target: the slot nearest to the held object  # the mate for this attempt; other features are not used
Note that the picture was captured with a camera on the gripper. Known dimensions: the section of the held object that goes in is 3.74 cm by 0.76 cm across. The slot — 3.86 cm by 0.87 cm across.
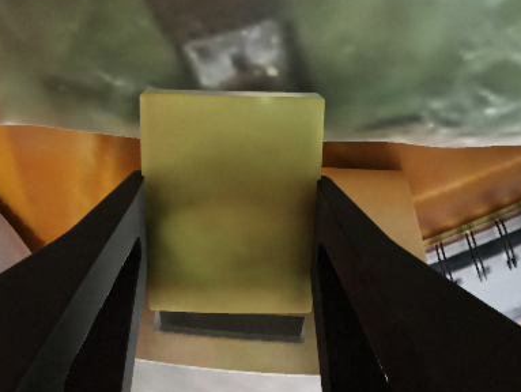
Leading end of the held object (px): (230, 306)
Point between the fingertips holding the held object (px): (230, 194)
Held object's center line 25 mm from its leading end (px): (231, 209)
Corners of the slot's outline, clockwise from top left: (157, 303), (304, 316), (304, 344), (151, 330)
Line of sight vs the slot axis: 33 degrees
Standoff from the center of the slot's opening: 12.6 mm
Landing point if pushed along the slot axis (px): (229, 334)
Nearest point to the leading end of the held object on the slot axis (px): (229, 297)

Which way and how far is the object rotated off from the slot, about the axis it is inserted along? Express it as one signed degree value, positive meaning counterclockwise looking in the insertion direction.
+5°

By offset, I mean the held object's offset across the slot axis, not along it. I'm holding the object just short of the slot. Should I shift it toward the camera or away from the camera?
I should shift it away from the camera.

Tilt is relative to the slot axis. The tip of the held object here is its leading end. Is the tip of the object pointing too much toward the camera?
Yes

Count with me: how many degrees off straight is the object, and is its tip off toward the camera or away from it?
23 degrees, toward the camera.
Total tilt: 23 degrees
